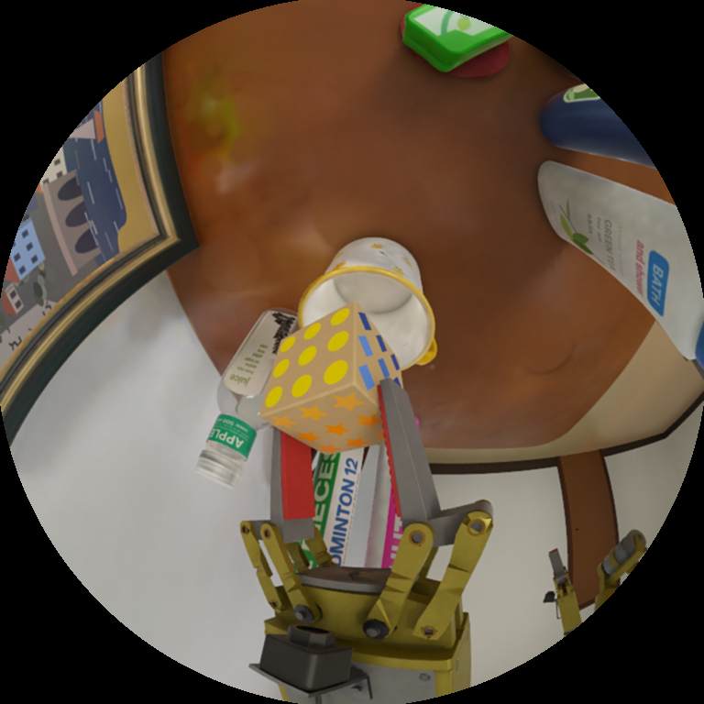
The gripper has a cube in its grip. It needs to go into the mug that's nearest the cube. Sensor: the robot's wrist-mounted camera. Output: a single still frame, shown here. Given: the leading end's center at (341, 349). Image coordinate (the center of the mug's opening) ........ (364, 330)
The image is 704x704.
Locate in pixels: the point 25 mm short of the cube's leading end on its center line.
(339, 380)
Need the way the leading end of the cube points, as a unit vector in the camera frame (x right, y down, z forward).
[0.02, -0.71, 0.70]
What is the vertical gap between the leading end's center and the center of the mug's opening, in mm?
30
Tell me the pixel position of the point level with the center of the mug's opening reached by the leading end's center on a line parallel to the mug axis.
(349, 321)
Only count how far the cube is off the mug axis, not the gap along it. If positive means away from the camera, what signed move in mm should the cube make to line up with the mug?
+6 mm
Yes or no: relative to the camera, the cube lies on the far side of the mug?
No
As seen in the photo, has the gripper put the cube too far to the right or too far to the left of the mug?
It has put it too far to the left.
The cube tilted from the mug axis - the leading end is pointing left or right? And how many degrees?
8 degrees left
